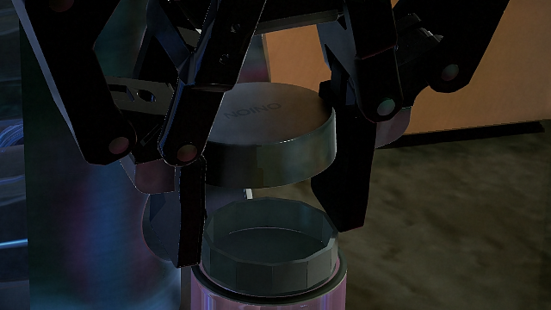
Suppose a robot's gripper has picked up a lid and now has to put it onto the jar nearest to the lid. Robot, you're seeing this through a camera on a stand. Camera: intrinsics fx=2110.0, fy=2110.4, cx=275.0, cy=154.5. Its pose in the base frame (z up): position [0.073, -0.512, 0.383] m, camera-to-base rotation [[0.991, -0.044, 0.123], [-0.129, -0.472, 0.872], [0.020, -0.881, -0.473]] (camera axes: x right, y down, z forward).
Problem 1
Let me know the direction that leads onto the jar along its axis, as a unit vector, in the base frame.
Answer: [0.00, 0.00, -1.00]
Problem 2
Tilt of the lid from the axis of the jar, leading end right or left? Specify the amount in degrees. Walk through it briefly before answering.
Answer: Leading end at [255, 155]
10 mm back along its center line: [253, 120]
If it were straight, that would be at [256, 122]
The difference has a component of 2.4 px left
At about 3.76 px/mm, that's 2.4 / 3.76 = 0.6 mm
Its tail end leans asin(0.6 / 10) = 3° that way, so its leading end points right
Answer: 3 degrees right
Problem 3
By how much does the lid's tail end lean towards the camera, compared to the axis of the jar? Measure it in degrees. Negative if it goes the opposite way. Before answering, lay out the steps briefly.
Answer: If it were straight, the lid would be seen about 62° from end-on
It's seen about 66° from end-on
Its tail end leans 66 - 62 = 4° farther from the camera, so its leading end points closer to the camera
Answer: -4
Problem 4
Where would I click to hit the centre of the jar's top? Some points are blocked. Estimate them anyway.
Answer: [269, 230]
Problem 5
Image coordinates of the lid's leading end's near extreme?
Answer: [254, 189]
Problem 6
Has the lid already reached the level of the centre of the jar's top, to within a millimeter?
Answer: No
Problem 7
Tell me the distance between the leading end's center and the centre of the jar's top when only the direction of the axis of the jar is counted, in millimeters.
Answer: 23.1
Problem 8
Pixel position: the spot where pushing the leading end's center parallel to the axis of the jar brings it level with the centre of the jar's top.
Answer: [254, 229]
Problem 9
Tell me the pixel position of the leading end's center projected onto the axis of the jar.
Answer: [271, 155]
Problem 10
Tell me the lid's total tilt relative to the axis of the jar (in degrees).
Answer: 5
